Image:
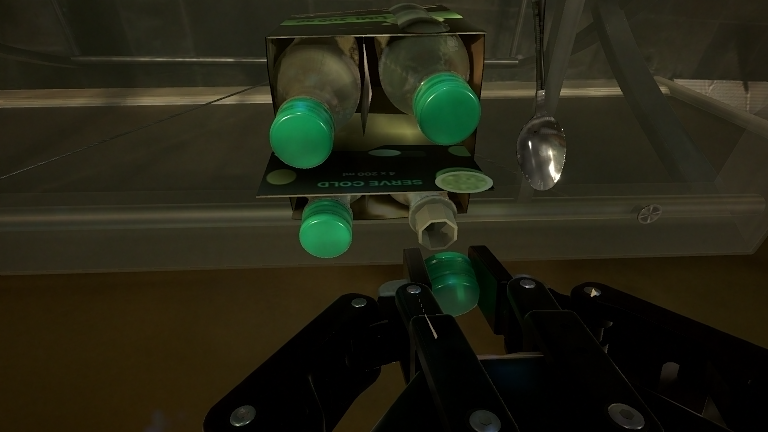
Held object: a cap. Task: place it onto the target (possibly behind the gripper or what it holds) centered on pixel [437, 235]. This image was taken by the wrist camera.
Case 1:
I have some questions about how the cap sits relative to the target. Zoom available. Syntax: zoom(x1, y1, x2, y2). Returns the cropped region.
zoom(390, 190, 540, 340)
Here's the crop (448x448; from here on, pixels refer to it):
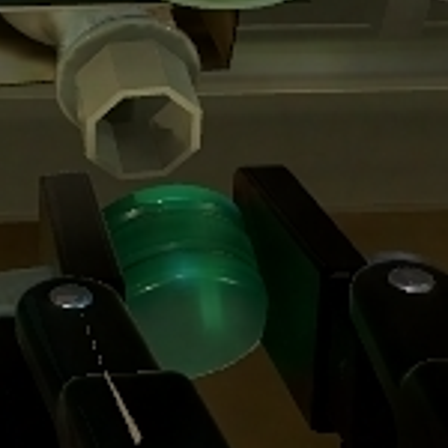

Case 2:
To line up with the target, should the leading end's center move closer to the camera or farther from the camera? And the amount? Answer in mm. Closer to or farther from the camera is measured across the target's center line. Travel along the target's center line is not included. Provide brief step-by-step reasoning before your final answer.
Leading end at x=161, y=238, target at x=143, y=135
Gap along the axis ≈ 22.3 mm
Pushed straight on, it lands at x=135, y=145
Its miss has a component of 8.5 px farther from the camera
Scale that way ≈ 4.63 px/mm
Offset = 8.5 / 4.63 = 1.8 mm
=> 1.8 mm closer

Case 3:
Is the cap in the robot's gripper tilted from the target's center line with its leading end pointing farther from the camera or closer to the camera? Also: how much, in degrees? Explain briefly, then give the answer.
Leading end at x=161, y=238
10 mm back along its center line: x=173, y=293
If it were straight, that would be at x=174, y=287
The difference has a component of 5.6 px farther from the camera
At about 4.81 px/mm, that's 5.6 / 4.81 = 1.2 mm
Its back end leans asin(1.2 / 10) = 7° that way, so its leading end points closer to the camera
=> 7 degrees closer

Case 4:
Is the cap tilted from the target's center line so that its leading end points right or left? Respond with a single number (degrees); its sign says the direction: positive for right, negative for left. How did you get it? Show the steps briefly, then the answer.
Leading end at x=161, y=238
10 mm back along its center line: x=173, y=293
If it were straight, that would be at x=174, y=287
The difference has a component of 2.5 px left
At about 7.03 px/mm, that's 2.5 / 7.03 = 0.4 mm
Its back end leans asin(0.4 / 10) = 2° that way, so its leading end points right
=> 2

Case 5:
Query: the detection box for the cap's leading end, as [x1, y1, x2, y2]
[77, 182, 245, 290]

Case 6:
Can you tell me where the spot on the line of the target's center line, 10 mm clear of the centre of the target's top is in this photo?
x=154, y=174

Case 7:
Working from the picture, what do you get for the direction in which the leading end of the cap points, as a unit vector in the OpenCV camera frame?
[-0.06, -0.67, 0.74]

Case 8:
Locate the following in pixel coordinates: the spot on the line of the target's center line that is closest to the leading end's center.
x=169, y=227

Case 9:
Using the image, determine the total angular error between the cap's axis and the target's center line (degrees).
7
